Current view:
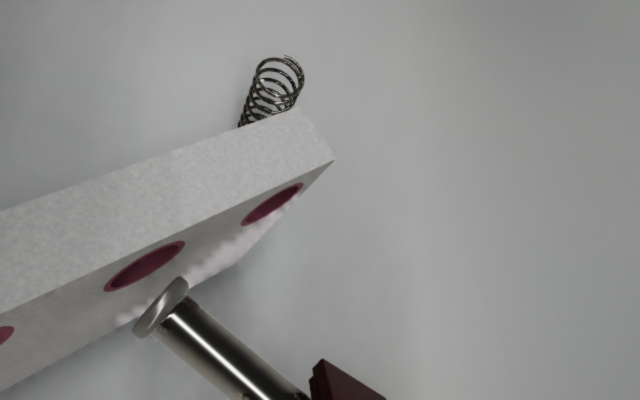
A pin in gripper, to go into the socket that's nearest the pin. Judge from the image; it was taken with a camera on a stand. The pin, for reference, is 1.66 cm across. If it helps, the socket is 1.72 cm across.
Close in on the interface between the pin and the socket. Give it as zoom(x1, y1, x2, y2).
zoom(60, 120, 340, 400)
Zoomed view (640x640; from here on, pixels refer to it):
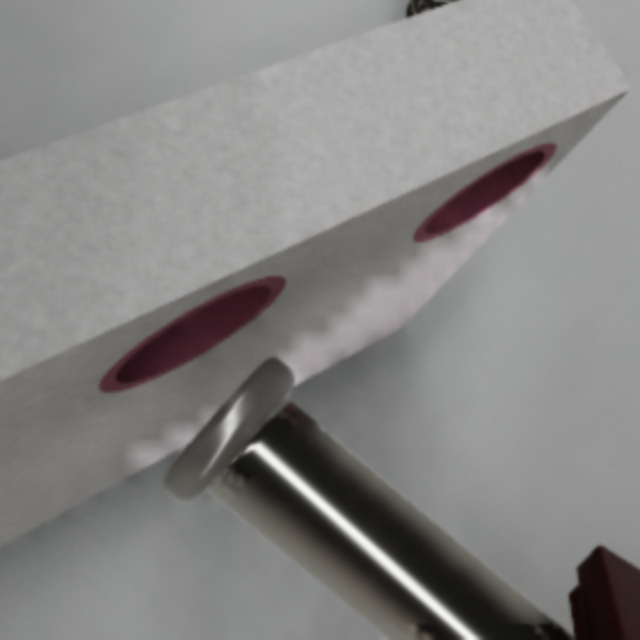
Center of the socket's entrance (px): (195, 334)
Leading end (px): (215, 417)
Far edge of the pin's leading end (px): (215, 421)
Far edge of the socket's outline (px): (204, 349)
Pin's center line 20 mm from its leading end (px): (368, 543)
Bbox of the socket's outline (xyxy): [115, 285, 270, 383]
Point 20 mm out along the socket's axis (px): (300, 503)
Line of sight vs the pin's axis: 88°
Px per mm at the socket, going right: 10.4
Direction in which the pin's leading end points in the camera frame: [-0.76, -0.65, -0.07]
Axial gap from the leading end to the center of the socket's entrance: 8.0 mm
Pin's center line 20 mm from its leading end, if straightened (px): (321, 588)
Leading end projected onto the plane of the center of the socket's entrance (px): (174, 351)

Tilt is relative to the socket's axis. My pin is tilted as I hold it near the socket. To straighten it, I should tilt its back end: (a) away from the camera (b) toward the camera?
b

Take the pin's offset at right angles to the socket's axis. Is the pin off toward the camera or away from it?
away

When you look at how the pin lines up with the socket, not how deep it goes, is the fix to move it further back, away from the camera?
No

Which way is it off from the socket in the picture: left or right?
Left
